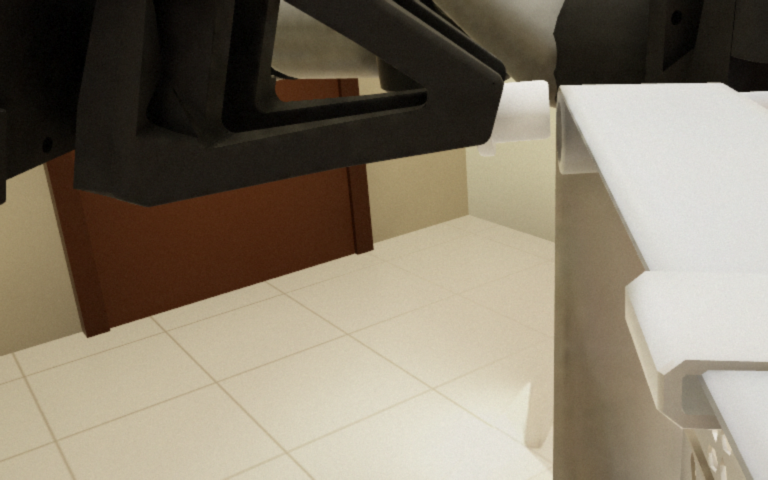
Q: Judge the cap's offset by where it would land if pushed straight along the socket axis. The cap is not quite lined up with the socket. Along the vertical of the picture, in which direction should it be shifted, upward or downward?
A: Downward
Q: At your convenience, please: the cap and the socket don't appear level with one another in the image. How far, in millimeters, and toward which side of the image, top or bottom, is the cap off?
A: Toward the top, 5.2 mm
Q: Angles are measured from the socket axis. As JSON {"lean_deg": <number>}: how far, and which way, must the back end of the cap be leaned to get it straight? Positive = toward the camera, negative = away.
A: {"lean_deg": 3}
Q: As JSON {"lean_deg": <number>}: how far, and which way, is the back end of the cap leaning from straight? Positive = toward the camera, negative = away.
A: {"lean_deg": -3}
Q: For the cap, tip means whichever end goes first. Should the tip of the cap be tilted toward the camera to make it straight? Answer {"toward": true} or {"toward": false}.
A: {"toward": false}
